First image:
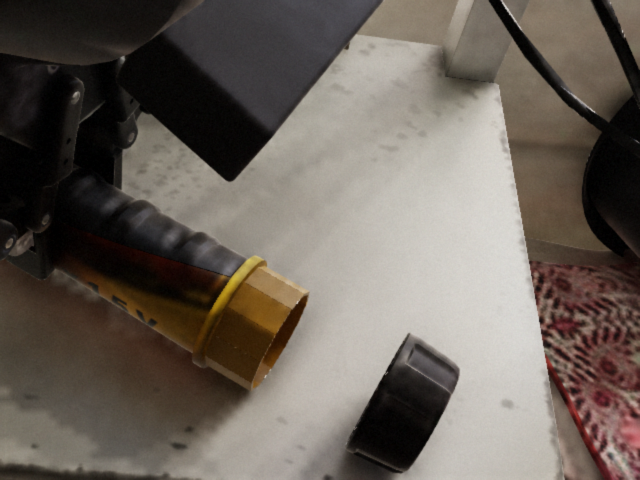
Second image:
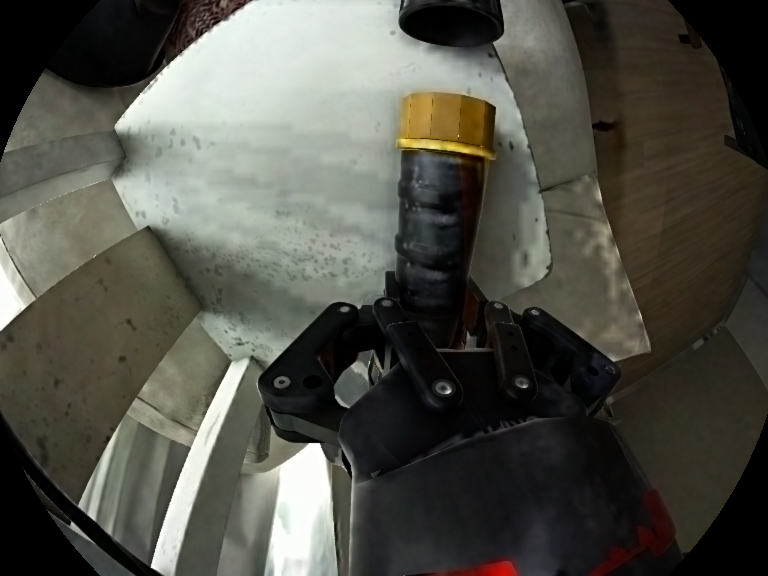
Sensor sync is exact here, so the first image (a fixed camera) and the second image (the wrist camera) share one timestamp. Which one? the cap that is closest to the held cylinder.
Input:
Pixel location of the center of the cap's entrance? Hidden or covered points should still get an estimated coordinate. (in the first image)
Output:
(376, 389)
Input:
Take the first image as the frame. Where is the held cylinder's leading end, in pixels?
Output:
(280, 341)
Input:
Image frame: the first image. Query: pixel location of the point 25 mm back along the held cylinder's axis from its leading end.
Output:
(228, 310)
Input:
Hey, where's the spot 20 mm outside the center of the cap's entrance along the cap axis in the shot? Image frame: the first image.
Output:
(332, 363)
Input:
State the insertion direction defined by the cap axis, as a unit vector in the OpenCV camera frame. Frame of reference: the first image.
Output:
[0.87, 0.48, -0.13]
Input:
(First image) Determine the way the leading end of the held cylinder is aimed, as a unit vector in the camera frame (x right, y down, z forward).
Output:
[0.86, 0.48, -0.15]
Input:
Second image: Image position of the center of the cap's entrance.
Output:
(451, 28)
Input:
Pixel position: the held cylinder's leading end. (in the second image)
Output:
(449, 103)
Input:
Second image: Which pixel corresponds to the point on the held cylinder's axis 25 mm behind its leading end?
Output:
(446, 150)
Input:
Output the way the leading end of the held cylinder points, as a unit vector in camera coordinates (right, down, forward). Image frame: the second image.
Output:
[0.05, -0.89, -0.46]
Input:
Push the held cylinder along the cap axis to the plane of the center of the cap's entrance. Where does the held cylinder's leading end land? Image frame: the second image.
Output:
(451, 30)
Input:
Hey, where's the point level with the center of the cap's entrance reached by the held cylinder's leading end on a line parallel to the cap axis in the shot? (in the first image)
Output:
(373, 394)
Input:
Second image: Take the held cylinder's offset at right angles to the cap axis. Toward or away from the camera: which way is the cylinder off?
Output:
Away from the camera
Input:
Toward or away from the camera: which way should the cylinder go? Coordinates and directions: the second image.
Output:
Toward the camera
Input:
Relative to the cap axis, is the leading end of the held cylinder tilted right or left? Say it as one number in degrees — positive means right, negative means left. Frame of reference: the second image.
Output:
1
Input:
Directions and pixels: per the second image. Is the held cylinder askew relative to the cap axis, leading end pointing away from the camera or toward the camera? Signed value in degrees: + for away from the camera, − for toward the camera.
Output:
-1
